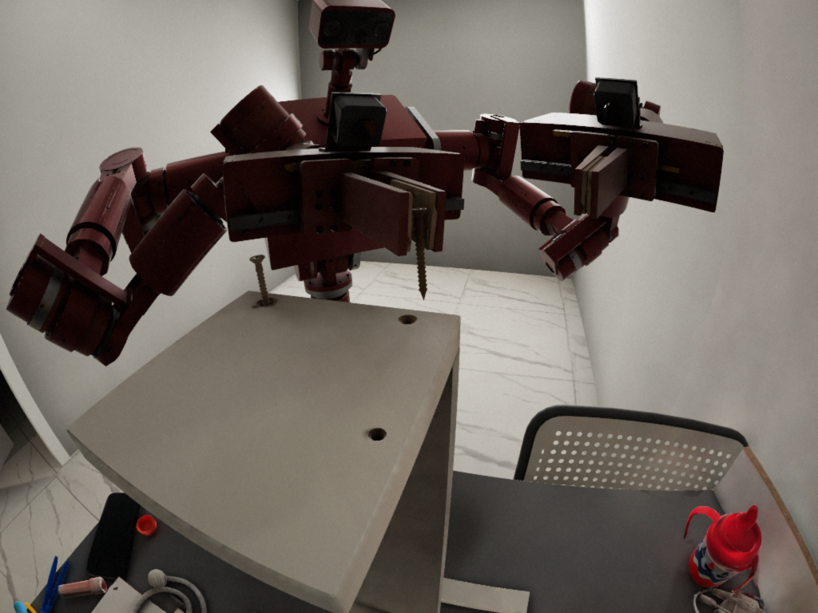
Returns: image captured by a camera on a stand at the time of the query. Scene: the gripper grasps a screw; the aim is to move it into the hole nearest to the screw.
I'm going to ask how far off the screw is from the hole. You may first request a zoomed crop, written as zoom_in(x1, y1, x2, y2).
zoom_in(360, 230, 480, 350)
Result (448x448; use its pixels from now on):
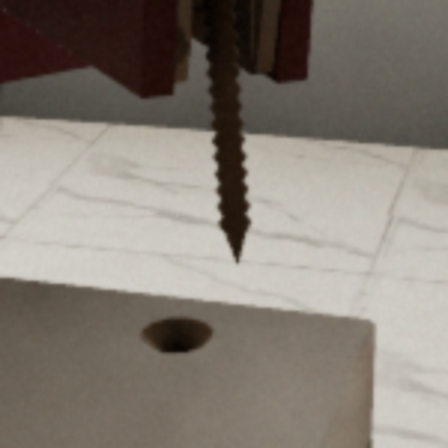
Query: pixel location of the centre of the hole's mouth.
(176, 335)
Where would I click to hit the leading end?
(237, 266)
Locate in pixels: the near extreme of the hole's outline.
(176, 350)
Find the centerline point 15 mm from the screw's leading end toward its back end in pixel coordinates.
(227, 129)
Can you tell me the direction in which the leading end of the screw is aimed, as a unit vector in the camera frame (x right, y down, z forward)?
[0.08, 0.93, 0.35]
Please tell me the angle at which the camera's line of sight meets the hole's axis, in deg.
61
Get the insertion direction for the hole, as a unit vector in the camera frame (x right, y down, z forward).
[0.04, 0.89, 0.45]
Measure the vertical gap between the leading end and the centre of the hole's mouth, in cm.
0.51
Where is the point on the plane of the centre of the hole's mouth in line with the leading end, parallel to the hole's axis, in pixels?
(238, 308)
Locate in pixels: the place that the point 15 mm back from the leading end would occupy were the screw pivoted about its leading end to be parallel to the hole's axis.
(235, 134)
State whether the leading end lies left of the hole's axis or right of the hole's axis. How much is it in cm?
0.67 cm right
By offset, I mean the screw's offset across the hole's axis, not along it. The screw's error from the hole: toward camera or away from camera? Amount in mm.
Away from camera, 5.6 mm.
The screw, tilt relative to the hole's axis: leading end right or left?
right
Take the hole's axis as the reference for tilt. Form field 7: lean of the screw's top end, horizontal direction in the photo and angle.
Left, 3°
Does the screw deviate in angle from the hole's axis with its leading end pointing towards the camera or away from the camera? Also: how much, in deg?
6° towards
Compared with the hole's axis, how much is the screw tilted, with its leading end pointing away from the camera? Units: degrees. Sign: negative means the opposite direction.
-6
